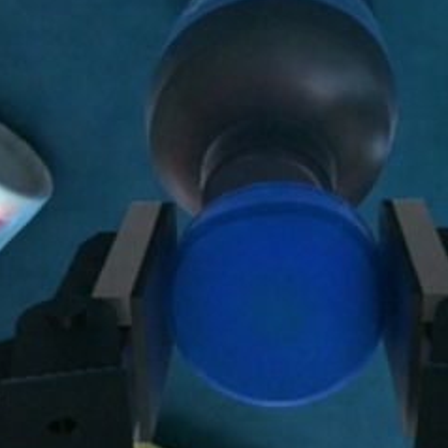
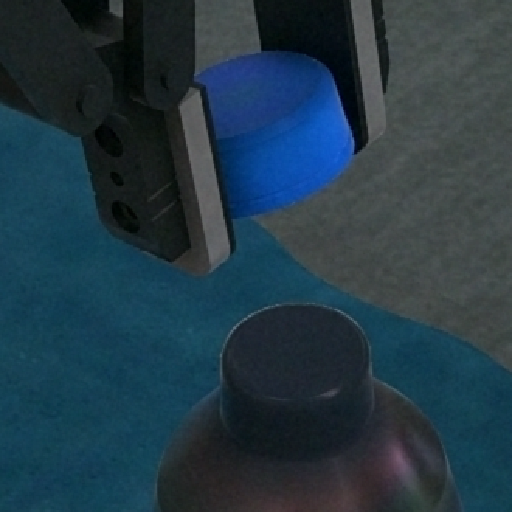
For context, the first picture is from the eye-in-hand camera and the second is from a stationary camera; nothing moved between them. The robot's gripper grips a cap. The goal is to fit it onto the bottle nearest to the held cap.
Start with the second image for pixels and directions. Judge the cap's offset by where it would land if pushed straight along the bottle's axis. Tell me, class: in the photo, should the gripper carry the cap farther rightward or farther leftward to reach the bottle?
It should carry it farther rightward.
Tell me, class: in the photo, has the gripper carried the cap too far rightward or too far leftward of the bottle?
It has carried it too far leftward.
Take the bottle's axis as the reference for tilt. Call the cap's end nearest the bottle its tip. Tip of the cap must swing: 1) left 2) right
1
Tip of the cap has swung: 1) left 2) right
2
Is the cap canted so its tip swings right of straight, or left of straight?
Right
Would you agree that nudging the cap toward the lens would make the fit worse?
No
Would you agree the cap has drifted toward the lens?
No
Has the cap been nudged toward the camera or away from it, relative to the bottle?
Away from it
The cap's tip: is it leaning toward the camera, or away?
toward
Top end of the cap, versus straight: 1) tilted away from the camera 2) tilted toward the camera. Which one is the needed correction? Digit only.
2
